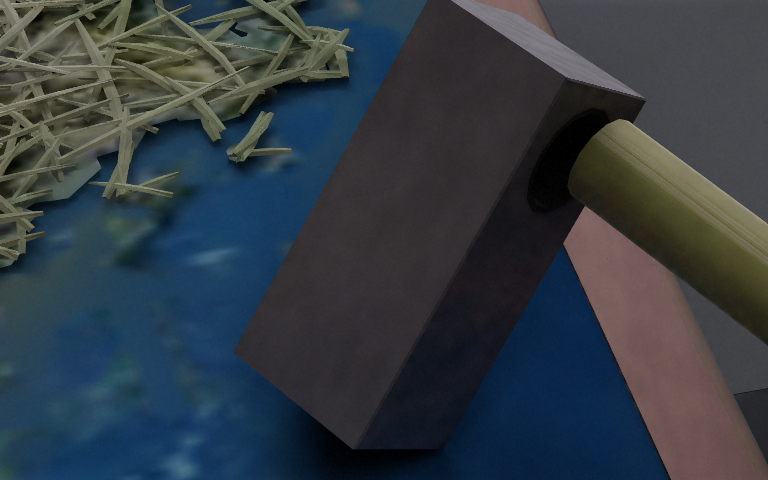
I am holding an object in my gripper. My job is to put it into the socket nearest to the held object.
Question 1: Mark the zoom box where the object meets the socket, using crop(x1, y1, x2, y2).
crop(378, 0, 768, 390)
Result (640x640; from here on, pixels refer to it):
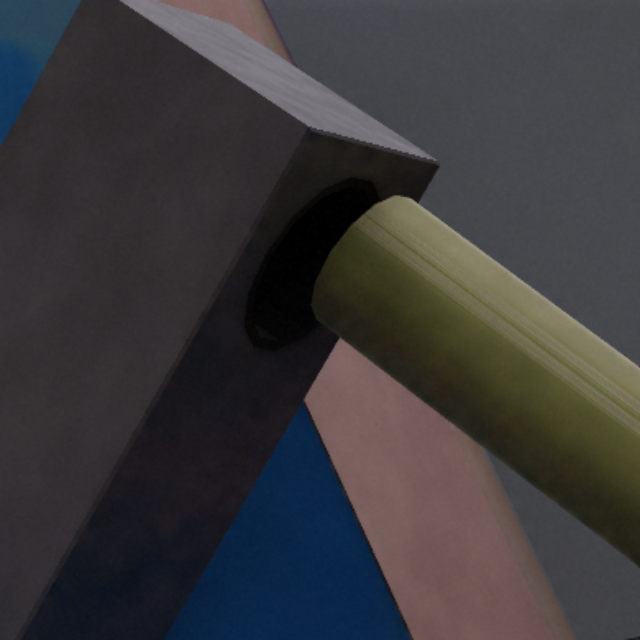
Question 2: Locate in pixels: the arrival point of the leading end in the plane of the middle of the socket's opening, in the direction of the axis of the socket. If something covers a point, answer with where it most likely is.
(343, 245)
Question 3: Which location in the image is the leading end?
(363, 259)
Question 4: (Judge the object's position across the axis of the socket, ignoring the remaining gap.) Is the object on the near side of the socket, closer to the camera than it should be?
No
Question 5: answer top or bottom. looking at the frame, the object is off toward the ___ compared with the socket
top
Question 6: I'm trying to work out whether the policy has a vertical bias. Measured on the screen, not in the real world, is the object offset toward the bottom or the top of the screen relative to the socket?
Top
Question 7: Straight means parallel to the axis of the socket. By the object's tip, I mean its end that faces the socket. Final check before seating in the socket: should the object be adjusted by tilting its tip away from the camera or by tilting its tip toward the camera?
It should be adjusted by tilting its tip 2° away from the camera.
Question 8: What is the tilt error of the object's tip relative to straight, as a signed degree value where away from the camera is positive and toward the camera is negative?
-2°
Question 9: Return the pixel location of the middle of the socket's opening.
(313, 264)
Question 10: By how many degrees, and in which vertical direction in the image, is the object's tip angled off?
2° up
